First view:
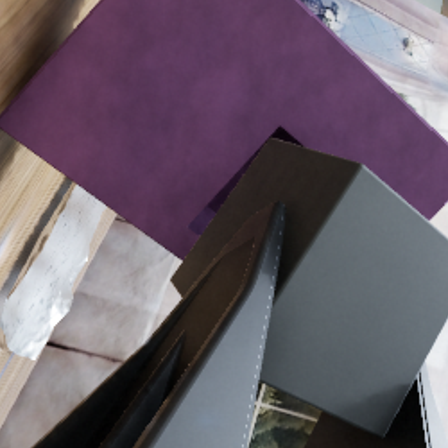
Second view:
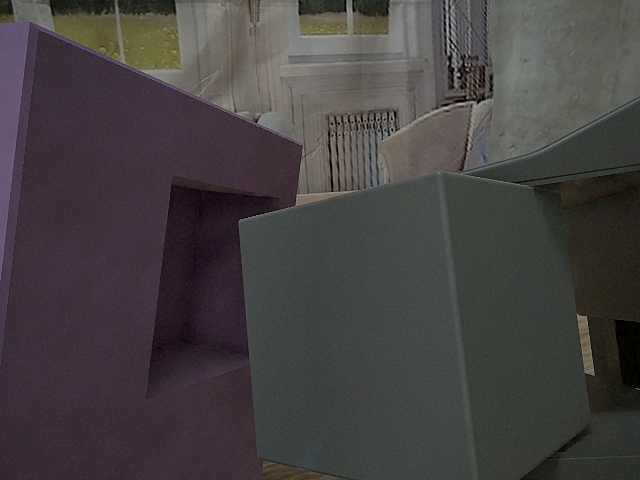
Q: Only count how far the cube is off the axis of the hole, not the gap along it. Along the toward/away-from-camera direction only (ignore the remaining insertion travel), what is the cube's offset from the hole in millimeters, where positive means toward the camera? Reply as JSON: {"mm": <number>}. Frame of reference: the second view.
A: {"mm": 1.0}
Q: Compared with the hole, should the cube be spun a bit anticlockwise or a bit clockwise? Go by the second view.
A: clockwise
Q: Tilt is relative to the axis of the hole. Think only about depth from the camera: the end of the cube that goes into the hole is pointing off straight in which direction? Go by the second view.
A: Away from the camera
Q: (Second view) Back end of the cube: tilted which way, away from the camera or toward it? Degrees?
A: Toward the camera, 22°
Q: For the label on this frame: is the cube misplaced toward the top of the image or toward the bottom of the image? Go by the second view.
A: Bottom
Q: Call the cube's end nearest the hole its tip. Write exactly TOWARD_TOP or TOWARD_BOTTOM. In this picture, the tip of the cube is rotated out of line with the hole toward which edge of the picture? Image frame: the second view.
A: TOWARD_BOTTOM
